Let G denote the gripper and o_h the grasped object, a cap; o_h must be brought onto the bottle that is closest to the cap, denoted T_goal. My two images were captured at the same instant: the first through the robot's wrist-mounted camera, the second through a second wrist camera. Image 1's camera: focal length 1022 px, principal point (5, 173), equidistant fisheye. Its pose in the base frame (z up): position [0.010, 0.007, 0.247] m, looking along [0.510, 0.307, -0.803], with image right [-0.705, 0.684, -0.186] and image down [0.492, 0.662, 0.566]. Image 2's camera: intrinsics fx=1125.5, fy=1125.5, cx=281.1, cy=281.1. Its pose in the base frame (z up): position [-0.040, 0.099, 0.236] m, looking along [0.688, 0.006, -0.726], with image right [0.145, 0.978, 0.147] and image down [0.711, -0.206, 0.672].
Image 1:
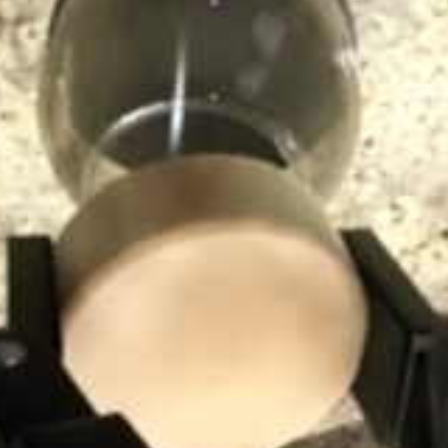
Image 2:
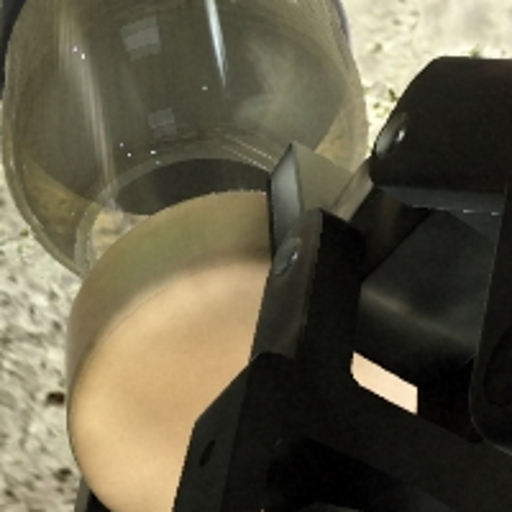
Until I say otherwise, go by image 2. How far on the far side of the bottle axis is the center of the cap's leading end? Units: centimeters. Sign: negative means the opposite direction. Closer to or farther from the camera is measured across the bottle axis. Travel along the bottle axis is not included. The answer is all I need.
0.10
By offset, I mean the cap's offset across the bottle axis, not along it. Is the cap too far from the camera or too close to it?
Too far from the camera, by 1.0 mm.
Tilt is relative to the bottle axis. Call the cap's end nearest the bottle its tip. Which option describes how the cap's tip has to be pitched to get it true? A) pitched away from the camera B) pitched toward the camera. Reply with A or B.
B
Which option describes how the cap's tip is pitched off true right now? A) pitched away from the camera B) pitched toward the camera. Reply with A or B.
A
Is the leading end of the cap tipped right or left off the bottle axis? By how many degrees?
left, 3 deg
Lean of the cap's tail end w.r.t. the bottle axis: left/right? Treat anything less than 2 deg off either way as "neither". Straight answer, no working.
right
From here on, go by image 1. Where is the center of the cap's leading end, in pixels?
(192, 278)
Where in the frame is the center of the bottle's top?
(193, 198)
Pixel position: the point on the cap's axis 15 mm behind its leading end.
(207, 335)
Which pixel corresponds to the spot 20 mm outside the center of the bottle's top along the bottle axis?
(188, 269)
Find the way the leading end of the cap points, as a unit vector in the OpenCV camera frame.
[-0.01, -0.51, 0.86]
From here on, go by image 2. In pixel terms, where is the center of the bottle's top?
(201, 250)
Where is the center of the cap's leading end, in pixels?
(230, 335)
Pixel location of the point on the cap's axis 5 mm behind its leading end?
(235, 353)
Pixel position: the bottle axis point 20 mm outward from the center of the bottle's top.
(214, 337)
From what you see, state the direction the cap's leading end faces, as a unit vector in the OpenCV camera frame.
[-0.19, -0.50, 0.84]
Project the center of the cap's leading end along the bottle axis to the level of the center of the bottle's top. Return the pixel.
(217, 253)
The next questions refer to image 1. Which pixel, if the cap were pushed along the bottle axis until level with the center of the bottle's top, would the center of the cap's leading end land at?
(196, 210)
